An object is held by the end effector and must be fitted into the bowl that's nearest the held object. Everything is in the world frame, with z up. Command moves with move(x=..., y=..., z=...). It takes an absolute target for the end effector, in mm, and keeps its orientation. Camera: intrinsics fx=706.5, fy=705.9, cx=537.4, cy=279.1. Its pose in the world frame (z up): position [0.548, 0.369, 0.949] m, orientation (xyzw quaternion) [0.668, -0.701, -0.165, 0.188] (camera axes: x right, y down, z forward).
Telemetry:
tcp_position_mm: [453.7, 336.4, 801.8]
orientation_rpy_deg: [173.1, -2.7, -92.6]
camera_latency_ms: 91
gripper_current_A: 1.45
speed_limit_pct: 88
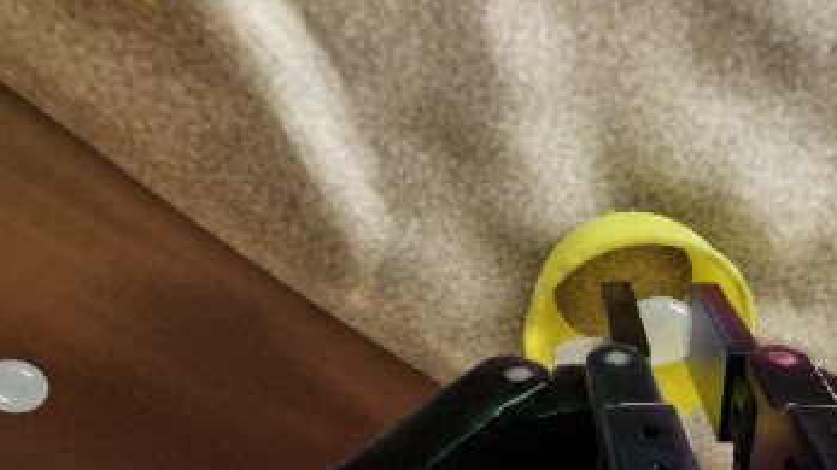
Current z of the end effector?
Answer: 801.8
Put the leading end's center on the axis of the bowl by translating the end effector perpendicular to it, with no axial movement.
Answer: move(x=447.5, y=339.7, z=801.8)
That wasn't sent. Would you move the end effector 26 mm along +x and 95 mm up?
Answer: move(x=479.7, y=336.4, z=896.8)
